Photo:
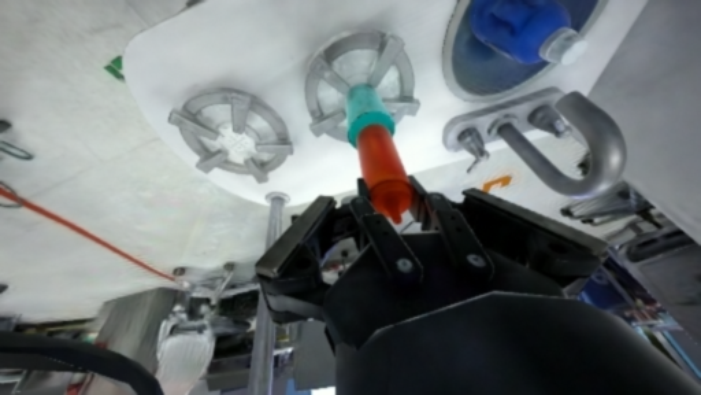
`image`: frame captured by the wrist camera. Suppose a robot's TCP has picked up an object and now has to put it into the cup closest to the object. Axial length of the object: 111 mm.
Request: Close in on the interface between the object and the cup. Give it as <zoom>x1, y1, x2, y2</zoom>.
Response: <zoom>260, 90, 500, 330</zoom>
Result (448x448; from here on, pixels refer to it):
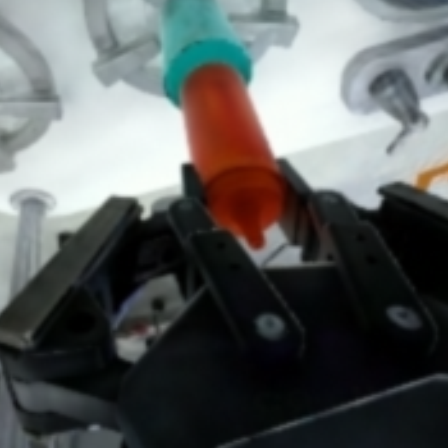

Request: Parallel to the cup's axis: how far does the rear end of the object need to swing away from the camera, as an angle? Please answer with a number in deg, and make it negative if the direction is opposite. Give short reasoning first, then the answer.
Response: Leading end at [212, 92]
50 mm back along its center line: [226, 143]
If it were straight, that would be at [231, 159]
The difference has a component of 15.3 px toward the camera
At about 1.45 px/mm, that's 15.3 / 1.45 = 10.6 mm
Its rear end leans asin(10.6 / 50) = 12° that way, so its leading end points away from the camera
Answer: 12

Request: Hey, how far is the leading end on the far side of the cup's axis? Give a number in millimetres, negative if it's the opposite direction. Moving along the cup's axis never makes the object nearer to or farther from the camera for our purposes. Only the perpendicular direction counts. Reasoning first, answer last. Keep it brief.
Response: Leading end at [212, 92], cup at [208, 80]
Gap along the axis ≈ 4.0 mm
Pushed straight in, it lands at [210, 88]
Its miss has a component of 8.4 px away from the camera
Scale that way ≈ 1.47 px/mm
Offset = 8.4 / 1.47 = 5.7 mm
Answer: 5.7
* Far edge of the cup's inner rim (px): [217, 111]
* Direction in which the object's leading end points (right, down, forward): [-0.05, -0.66, 0.75]
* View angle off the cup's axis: 38 deg
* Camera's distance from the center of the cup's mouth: 22.4 cm
